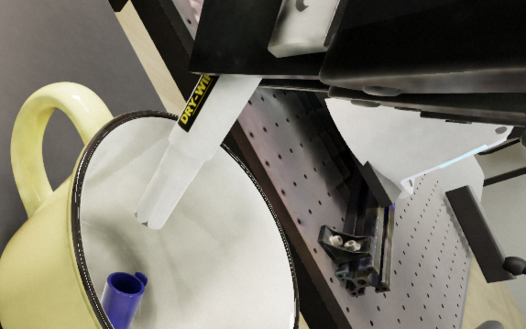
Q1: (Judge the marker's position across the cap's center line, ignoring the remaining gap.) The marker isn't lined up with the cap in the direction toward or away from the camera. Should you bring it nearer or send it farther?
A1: Nearer

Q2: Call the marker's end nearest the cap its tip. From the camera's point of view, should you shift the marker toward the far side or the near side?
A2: The near side

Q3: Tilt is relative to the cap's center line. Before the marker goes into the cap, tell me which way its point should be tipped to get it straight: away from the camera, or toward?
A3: Toward

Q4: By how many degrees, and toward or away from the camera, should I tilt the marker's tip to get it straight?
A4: 6 degrees, toward the camera.

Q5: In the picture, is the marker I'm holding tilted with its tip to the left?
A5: Yes

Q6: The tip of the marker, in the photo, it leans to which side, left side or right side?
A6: left

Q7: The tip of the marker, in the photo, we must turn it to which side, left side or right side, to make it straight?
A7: right
